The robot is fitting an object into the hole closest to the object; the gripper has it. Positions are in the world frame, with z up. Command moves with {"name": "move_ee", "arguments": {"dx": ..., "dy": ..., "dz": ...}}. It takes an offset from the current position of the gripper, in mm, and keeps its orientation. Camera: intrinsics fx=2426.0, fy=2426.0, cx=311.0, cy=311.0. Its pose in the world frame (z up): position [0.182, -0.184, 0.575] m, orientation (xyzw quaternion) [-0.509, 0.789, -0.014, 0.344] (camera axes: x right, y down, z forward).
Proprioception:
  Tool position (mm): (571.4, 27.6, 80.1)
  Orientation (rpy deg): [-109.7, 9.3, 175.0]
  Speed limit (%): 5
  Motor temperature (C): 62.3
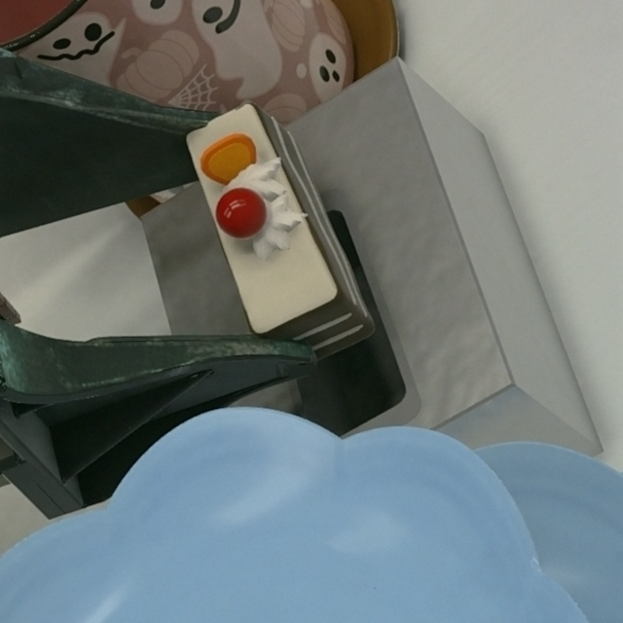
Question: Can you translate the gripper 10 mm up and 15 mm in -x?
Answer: {"name": "move_ee", "arguments": {"dx": -15.0, "dy": 0.0, "dz": 10.0}}

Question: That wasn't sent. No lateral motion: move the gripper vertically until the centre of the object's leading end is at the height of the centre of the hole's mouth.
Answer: {"name": "move_ee", "arguments": {"dx": 0.0, "dy": 0.0, "dz": -9.2}}
